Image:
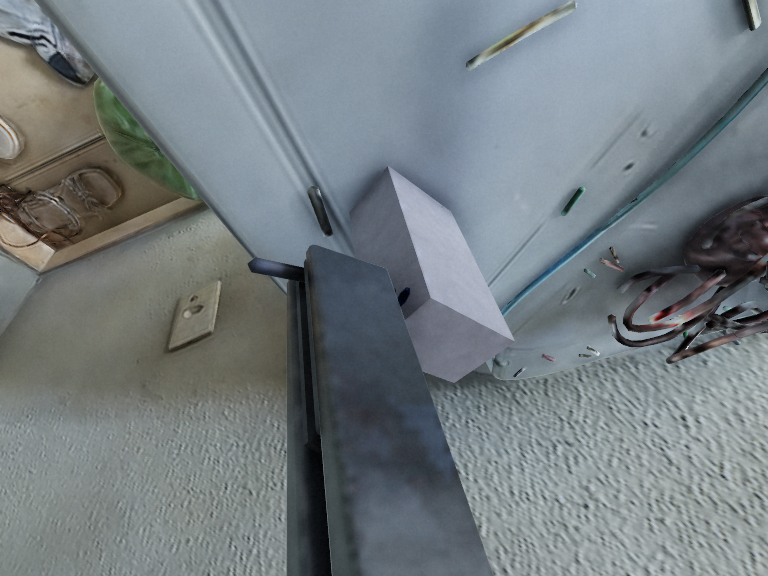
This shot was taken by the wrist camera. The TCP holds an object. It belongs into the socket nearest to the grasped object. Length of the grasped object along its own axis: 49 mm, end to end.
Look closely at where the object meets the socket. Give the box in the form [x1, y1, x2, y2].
[350, 240, 450, 340]
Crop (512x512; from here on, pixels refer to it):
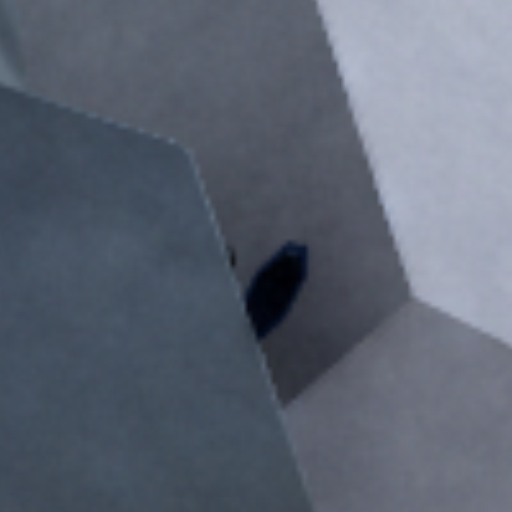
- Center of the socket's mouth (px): x=272, y=292
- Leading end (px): x=235, y=278
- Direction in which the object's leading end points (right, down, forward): [0.80, 0.17, 0.58]
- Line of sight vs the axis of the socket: 55 degrees
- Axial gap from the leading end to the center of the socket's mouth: 1 mm
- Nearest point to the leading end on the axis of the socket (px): x=257, y=285
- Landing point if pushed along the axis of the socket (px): x=250, y=285
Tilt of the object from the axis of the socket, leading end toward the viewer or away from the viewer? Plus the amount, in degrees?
Away, 4 degrees
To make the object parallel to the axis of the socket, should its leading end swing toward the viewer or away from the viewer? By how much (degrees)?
Toward, 4 degrees
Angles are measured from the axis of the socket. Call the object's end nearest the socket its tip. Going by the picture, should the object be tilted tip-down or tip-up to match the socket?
tip-down
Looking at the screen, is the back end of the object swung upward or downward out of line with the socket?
downward
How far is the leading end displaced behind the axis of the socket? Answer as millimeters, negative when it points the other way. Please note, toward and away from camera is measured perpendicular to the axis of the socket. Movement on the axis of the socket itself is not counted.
3
